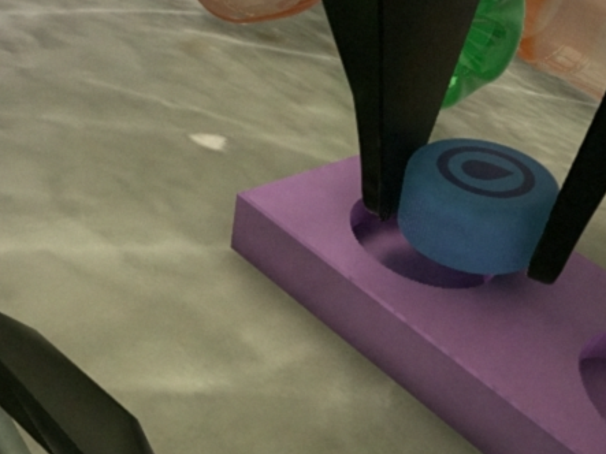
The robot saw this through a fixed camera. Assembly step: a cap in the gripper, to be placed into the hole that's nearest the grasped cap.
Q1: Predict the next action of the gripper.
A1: Swing the cap's upper end 9 degrees to the right and 4 degrees further from the camera, pivoting on its lower end. Shift the cap 8.3 mm to the left and 4.1 mm nearer to the camera. Then push it straight in.

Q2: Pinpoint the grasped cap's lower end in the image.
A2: [470, 226]

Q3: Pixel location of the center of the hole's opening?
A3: [426, 234]

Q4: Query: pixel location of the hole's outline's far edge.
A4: [443, 201]

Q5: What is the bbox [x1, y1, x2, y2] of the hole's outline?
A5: [349, 190, 499, 288]

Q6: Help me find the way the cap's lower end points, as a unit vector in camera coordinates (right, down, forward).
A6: [-0.13, 0.73, 0.67]

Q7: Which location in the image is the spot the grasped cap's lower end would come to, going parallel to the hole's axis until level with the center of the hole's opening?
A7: [463, 240]

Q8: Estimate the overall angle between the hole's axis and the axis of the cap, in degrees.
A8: 9 degrees
